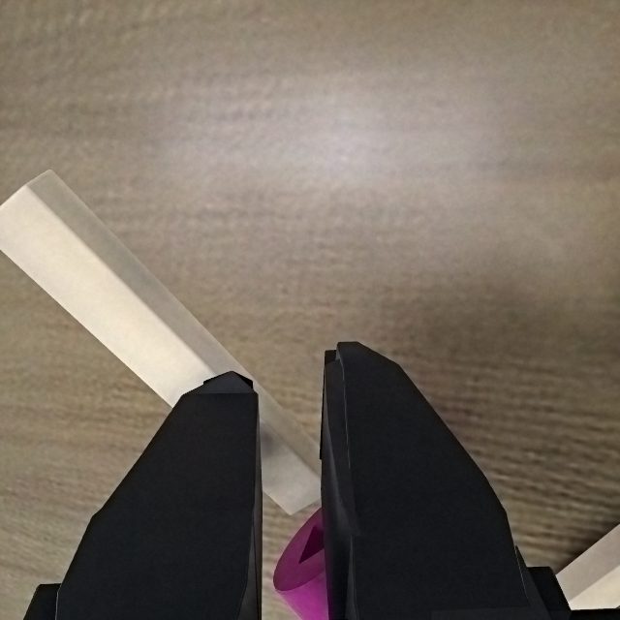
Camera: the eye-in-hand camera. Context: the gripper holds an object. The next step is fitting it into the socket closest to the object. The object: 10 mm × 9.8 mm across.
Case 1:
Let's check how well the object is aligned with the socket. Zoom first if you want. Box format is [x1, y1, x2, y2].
[240, 410, 430, 600]
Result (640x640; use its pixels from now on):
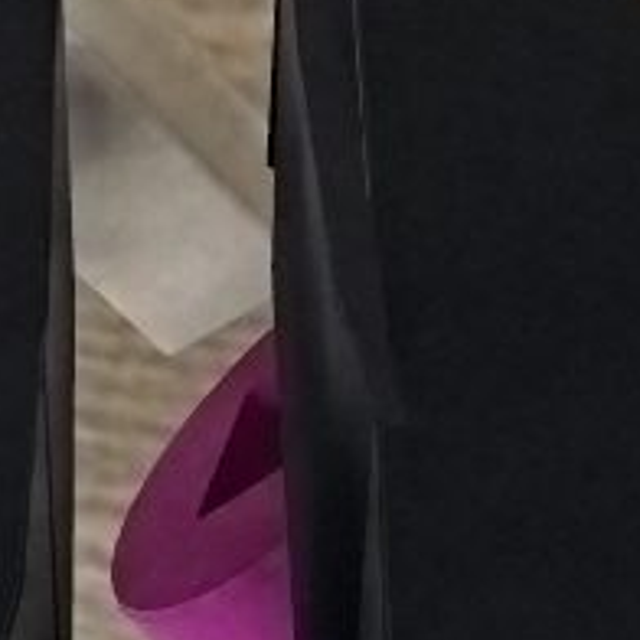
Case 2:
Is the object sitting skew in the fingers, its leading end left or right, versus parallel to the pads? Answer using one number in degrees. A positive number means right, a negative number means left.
37
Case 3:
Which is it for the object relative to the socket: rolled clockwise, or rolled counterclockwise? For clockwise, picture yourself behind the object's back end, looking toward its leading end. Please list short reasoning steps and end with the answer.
Across its leading end, its midline runs from [166, 294] to [307, 211]
Matched to the socket, that would run from [166, 287] to [307, 217]
So it's rolled about 6° counterclockwise
Final answer: Counterclockwise
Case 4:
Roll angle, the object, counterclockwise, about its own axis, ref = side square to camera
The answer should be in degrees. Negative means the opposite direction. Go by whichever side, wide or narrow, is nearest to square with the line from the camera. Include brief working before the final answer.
Across its leading end, its midline runs from [166, 294] to [307, 211]
Square to the camera, that would run from [176, 321] to [295, 186]
So it's rolled about 29° clockwise
Final answer: -29
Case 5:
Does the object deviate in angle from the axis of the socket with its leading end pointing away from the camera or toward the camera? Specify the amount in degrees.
Away, 21 deg
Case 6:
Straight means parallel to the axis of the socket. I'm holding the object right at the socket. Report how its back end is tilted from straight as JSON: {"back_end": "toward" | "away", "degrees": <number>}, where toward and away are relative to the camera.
{"back_end": "toward", "degrees": 21}
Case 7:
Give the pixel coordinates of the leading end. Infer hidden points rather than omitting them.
[236, 253]
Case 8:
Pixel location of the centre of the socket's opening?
[297, 403]
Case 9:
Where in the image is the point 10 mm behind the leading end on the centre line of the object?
[125, 145]
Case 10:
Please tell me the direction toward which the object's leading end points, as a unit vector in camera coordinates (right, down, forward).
[0.59, 0.70, 0.39]
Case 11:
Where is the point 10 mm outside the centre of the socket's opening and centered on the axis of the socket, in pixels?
[179, 269]
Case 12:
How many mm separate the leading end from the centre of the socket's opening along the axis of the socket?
8.4 mm
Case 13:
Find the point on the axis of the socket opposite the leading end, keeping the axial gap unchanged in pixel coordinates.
[198, 291]
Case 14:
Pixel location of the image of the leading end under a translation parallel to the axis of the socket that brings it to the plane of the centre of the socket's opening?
[334, 364]
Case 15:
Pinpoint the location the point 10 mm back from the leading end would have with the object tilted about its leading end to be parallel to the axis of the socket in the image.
[118, 119]
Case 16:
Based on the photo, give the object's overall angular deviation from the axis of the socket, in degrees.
22 deg
